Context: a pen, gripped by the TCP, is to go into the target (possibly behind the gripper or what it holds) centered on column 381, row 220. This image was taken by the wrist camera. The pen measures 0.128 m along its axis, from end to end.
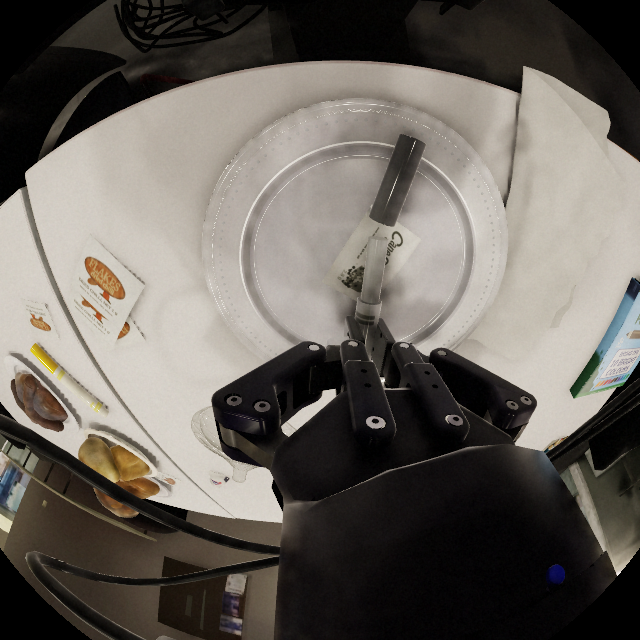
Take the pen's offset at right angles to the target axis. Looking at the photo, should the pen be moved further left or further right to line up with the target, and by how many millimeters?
Further left, 1.7 mm
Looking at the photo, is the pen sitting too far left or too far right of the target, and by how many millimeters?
Too far right, 1.7 mm
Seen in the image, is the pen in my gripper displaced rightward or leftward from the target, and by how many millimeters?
Rightward, 1.7 mm
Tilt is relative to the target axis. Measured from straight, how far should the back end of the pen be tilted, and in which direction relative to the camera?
5.1°, away from the camera
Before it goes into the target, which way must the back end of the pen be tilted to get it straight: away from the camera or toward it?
The back end must be tilted 5.1° away from the camera.
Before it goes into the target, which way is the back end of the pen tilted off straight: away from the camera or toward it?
The back end is tilted 5.1° toward the camera.
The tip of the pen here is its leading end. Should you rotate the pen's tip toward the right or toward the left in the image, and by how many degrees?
Toward the right, 14.2°
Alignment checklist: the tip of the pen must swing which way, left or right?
right
